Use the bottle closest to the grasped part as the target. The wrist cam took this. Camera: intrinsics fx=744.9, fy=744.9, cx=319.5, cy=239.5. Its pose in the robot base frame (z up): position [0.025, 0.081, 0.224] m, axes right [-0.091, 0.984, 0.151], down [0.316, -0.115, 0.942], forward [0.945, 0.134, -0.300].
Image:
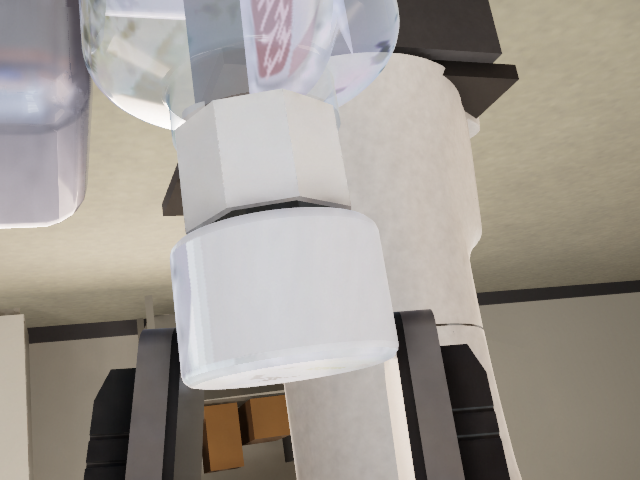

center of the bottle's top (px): (273, 231)
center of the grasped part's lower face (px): (274, 238)
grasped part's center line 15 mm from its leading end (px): (287, 331)
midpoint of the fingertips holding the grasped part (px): (292, 378)
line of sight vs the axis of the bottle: 71°
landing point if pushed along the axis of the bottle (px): (273, 231)

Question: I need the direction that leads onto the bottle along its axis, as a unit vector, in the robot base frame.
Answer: [0.00, 0.00, -1.00]

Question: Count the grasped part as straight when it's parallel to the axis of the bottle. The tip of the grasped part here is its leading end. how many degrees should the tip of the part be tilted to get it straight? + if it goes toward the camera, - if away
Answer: -3°

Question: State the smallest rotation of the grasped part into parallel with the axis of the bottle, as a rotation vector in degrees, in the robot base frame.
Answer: [0, -3, 0]

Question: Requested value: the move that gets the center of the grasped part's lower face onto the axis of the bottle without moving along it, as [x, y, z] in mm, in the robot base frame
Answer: [0.2, 0.1, 0.0]
